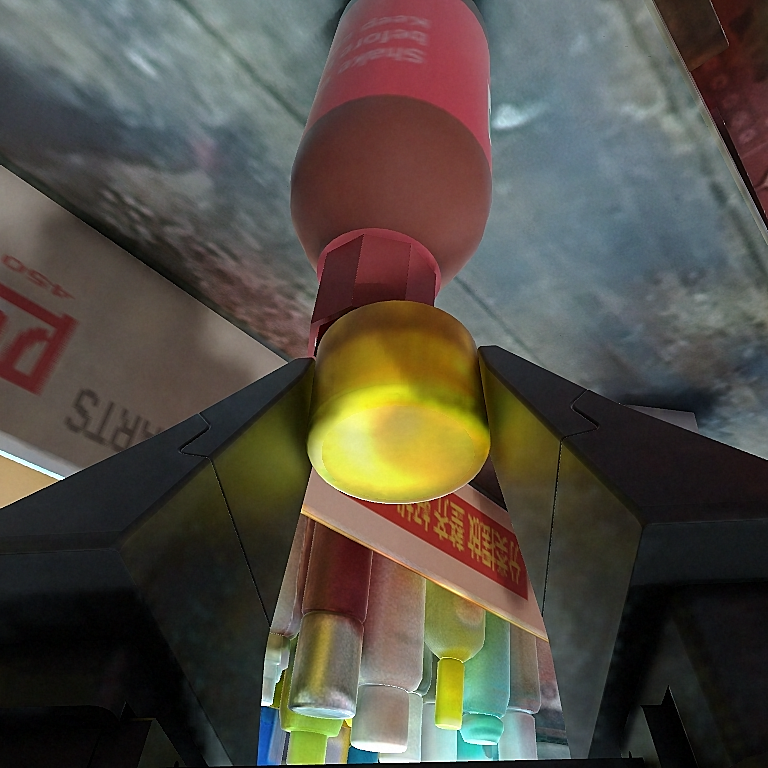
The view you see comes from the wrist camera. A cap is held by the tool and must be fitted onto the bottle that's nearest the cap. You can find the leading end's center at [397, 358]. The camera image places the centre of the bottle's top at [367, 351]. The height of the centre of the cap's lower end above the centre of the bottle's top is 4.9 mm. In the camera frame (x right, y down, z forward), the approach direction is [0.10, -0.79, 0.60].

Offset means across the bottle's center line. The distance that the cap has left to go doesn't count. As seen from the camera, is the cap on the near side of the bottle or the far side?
near
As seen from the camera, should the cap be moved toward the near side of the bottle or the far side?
far
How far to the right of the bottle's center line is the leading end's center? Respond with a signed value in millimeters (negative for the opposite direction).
6.6
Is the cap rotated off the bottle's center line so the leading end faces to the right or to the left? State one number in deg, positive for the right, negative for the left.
-4.3
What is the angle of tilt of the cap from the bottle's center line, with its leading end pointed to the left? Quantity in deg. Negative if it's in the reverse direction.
4.3
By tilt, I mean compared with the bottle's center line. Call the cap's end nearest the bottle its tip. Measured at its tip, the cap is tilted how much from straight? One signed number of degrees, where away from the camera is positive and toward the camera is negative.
+7.8°
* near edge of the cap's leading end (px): [405, 296]
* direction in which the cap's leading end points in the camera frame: [0.01, -0.71, 0.70]
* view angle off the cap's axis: 43.0°
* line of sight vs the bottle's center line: 50.2°
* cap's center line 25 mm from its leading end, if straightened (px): [386, 460]
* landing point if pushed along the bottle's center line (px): [398, 341]
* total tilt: 8.9°
